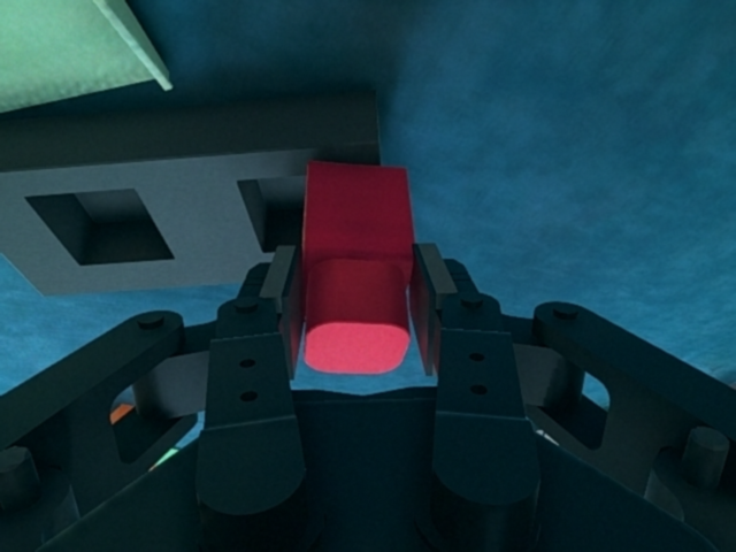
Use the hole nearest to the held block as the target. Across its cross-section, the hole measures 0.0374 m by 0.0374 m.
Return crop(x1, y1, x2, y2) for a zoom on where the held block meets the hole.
crop(130, 60, 510, 440)
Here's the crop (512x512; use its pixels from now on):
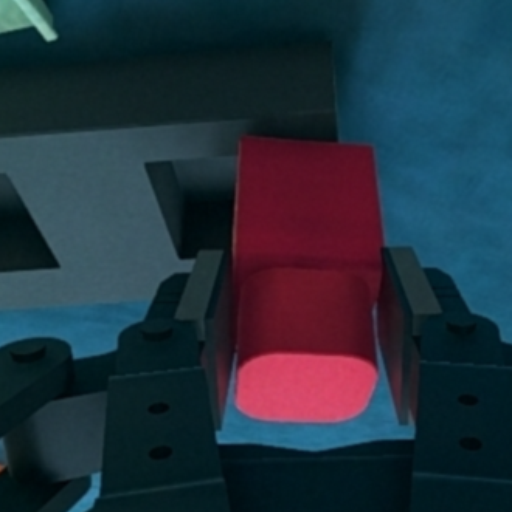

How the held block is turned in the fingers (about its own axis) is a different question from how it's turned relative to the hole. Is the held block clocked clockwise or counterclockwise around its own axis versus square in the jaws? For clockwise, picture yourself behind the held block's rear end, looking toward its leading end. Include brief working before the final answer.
Across its leading end, its midline runs from (236, 182) to (362, 191)
Square in the fingers, that would run from (236, 187) to (363, 185)
So it's rolled about 8° clockwise
=> clockwise

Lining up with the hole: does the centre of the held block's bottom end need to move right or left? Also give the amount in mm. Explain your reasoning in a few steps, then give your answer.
Leading end at (300, 186), hole at (233, 209)
Gap along the axis ≈ 0.3 mm
Pushed straight in, it lands at (300, 186)
Its miss has a component of 65.8 px right
Scale that way ≈ 3.96 px/mm
Offset = 65.8 / 3.96 = 16.6 mm
=> left, 16.6 mm

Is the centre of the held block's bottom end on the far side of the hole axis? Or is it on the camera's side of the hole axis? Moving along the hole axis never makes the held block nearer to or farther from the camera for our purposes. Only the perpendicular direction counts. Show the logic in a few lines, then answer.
Leading end at (300, 186), hole at (233, 209)
Gap along the axis ≈ 0.3 mm
Pushed straight in, it lands at (300, 186)
Its miss has a component of 26.0 px towards the camera
Scale that way ≈ 2.74 px/mm
Offset = 26.0 / 2.74 = 9.5 mm
=> camera's side

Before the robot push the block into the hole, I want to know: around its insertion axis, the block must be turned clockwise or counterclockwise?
Counterclockwise

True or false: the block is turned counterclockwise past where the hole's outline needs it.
False

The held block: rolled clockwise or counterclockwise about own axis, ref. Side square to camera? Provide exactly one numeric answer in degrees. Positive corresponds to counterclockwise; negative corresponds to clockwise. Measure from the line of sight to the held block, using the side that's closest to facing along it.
-8

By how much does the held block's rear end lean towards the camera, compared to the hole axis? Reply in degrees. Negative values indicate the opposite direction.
1
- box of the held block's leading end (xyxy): [233, 132, 374, 233]
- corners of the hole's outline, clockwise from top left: (142, 162), (298, 150), (312, 250), (178, 260)
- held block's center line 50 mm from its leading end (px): (304, 357)
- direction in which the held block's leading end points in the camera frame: [-0.03, -0.80, 0.60]
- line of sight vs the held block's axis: 45 deg
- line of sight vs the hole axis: 47 deg
